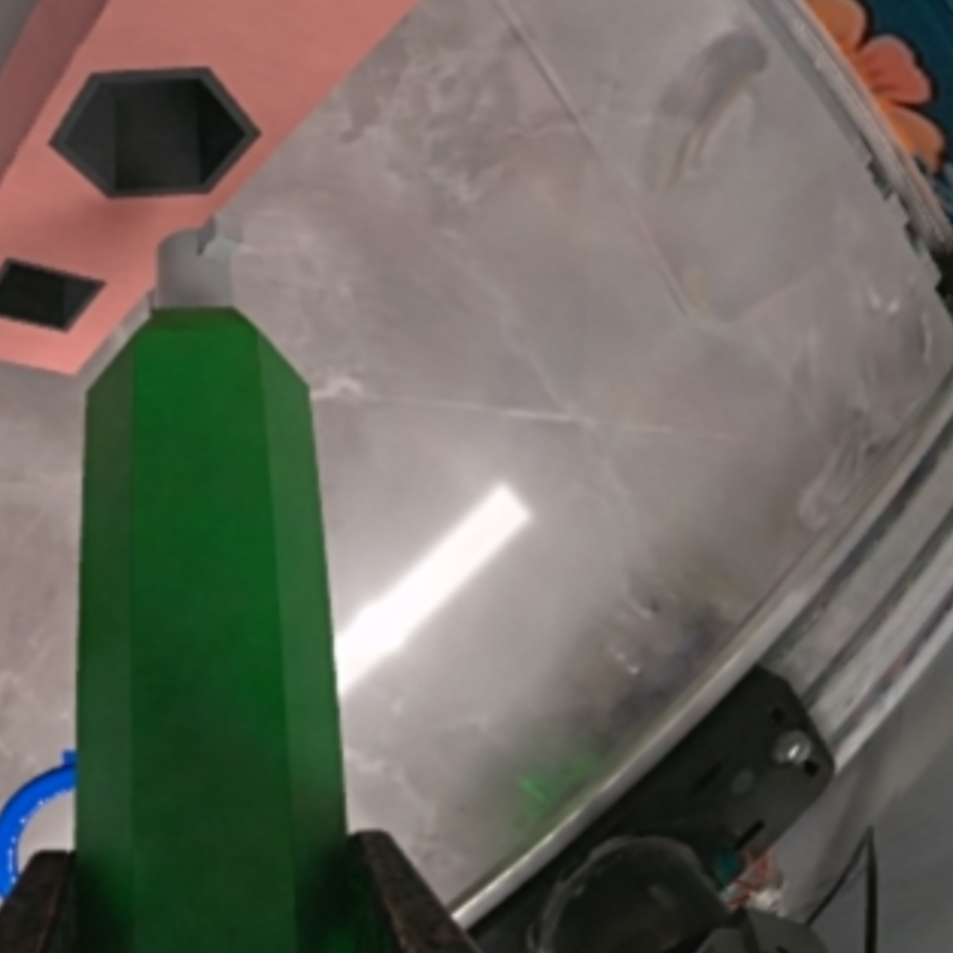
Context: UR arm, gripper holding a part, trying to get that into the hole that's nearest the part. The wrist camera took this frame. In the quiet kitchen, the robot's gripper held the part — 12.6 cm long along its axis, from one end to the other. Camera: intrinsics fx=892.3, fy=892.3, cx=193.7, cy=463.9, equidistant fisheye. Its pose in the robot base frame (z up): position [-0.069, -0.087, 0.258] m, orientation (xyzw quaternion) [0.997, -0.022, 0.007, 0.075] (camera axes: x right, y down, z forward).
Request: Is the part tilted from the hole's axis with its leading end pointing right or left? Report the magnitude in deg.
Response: 1° right
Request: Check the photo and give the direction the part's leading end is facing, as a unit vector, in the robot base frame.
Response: [0.02, 0.79, -0.61]
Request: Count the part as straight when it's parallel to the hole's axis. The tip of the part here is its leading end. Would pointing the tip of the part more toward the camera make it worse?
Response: No
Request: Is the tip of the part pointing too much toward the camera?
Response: No
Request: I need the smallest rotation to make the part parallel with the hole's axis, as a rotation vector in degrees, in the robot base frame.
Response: [6, 1, 1]
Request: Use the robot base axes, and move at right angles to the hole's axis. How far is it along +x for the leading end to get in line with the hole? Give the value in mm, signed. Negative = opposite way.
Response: -5.6
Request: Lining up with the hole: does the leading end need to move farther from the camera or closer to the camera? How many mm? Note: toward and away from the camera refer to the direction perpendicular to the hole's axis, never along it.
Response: 2.0 mm closer
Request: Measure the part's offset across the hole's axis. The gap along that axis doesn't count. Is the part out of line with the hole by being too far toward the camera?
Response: No
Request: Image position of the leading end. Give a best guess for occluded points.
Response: (193, 252)
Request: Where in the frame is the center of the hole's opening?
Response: (154, 137)
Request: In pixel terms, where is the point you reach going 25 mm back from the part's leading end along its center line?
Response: (197, 381)
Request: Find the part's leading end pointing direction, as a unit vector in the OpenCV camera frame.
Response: [-0.02, -0.88, 0.48]
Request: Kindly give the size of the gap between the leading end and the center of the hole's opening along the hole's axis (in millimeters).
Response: 24.3
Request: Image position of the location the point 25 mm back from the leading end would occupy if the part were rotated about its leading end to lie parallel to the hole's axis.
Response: (201, 390)
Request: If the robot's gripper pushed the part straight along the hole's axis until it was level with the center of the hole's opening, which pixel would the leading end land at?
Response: (187, 143)
